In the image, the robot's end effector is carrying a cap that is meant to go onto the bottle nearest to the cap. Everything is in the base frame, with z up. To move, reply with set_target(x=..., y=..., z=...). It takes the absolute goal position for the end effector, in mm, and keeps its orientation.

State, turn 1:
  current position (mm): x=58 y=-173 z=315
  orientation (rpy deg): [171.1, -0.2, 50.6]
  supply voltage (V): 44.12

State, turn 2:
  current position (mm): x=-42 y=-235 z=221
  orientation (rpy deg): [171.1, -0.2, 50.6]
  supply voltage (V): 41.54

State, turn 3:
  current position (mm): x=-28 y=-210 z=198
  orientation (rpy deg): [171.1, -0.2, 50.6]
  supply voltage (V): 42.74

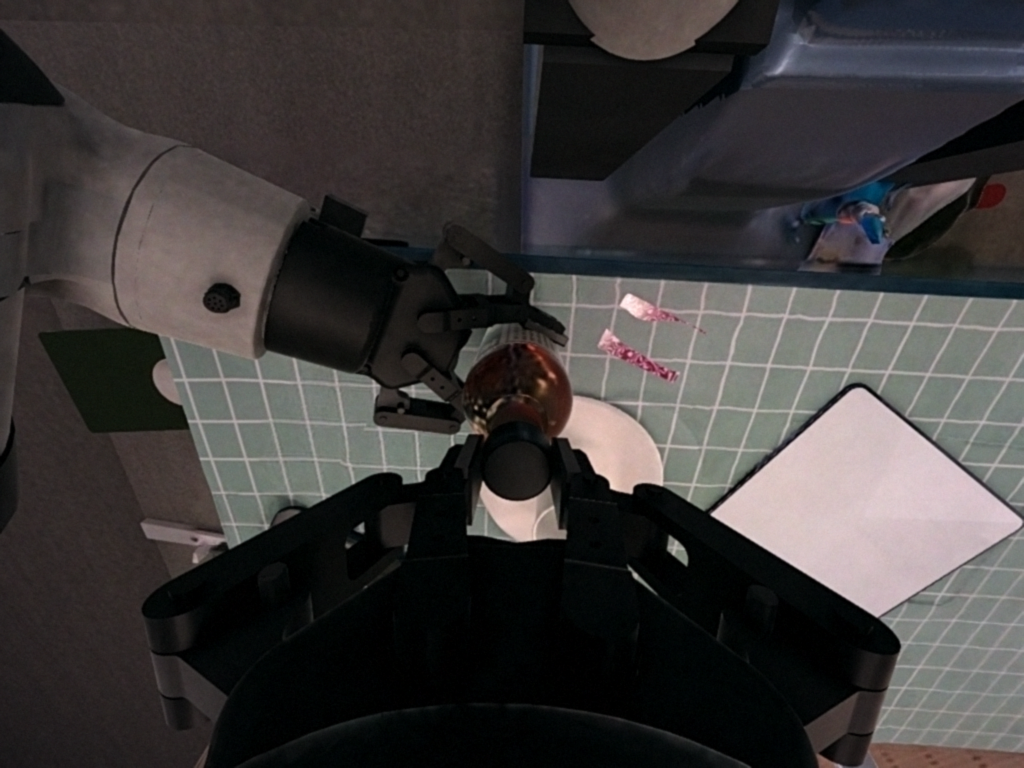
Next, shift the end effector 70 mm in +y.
set_target(x=-28, y=-140, z=198)
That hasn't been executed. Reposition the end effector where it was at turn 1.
set_target(x=58, y=-173, z=315)
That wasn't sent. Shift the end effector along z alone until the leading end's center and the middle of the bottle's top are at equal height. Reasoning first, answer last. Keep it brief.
Now at x=-28 y=-210 z=198
Move by x=0 y=0 z=-3
x: -28 + 0 = -28
y: -210 + 0 = -210
z: 198 - 3 = 195
=> set_target(x=-28, y=-210, z=195)
